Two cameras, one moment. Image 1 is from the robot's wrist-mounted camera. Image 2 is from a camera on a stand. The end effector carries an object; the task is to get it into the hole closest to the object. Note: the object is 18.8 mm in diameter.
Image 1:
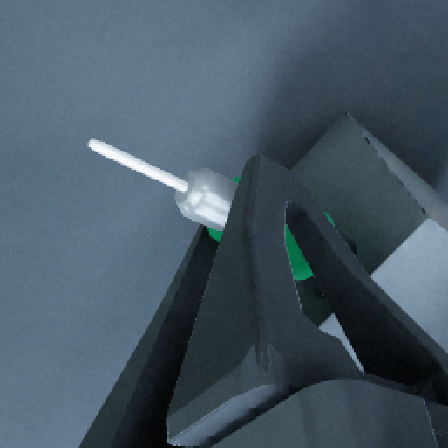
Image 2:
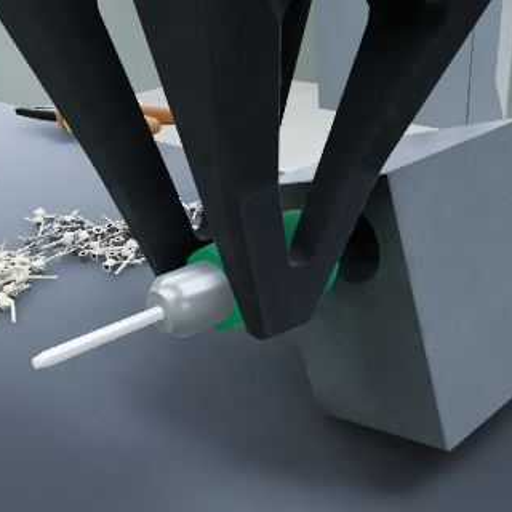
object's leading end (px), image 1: (312, 246)
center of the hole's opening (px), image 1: (329, 265)
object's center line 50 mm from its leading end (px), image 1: (142, 166)
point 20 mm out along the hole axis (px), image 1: (276, 230)
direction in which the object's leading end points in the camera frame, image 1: [0.71, 0.41, 0.58]
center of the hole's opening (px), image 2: (347, 243)
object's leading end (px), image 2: (308, 251)
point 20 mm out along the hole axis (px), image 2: (279, 275)
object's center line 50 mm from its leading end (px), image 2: (104, 335)
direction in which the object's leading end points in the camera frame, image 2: [0.64, -0.35, 0.68]
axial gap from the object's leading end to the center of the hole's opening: 9 mm
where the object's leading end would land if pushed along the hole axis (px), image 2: (338, 237)
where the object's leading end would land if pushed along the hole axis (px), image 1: (336, 262)

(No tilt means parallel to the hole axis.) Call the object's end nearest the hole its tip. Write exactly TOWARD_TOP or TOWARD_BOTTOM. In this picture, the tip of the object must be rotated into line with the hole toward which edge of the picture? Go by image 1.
TOWARD_BOTTOM

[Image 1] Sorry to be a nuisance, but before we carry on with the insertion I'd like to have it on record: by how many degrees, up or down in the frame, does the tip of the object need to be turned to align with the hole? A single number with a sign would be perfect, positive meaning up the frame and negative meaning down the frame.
-7°

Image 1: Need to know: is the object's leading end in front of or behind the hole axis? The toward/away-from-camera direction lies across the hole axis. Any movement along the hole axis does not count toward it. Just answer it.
in front

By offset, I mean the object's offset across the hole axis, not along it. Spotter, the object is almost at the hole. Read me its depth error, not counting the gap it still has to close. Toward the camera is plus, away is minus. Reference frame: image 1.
+2 mm
